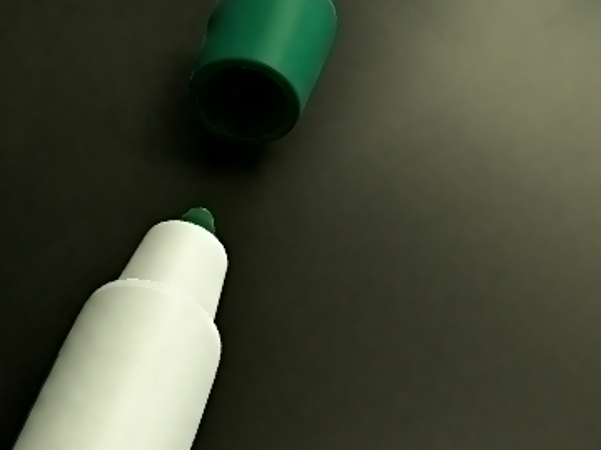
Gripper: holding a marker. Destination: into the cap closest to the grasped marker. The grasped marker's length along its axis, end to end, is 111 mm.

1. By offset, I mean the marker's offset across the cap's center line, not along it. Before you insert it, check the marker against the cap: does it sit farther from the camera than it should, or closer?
Farther

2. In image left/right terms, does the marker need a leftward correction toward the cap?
Yes

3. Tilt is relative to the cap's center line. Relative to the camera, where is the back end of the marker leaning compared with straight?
Toward the camera

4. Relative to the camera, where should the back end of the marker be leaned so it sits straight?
Away from the camera
